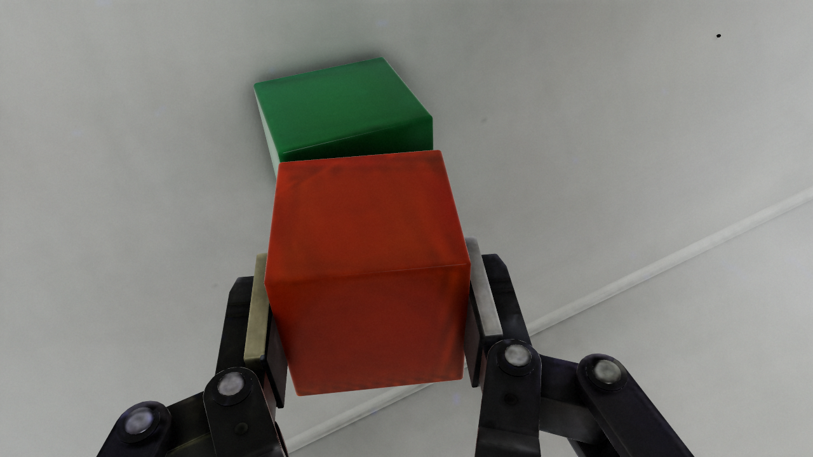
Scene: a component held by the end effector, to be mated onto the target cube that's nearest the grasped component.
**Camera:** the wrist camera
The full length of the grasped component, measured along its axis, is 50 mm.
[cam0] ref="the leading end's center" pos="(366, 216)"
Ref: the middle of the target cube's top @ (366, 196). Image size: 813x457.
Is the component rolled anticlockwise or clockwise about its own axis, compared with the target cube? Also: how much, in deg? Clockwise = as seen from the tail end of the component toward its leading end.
1.1° clockwise

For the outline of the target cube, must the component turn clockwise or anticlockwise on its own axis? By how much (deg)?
1.1° anticlockwise

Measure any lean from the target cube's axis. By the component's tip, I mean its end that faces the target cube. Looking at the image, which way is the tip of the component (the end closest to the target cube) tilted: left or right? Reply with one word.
right

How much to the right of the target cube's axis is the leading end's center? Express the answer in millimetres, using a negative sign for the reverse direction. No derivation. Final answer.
-3.0

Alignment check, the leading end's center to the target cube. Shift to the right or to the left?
right
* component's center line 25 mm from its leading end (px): (370, 270)
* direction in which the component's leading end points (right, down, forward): [-0.10, -0.66, 0.75]
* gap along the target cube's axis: 7.4 mm
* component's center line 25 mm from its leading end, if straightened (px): (391, 266)
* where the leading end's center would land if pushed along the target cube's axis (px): (360, 203)
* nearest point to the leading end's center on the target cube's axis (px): (373, 209)
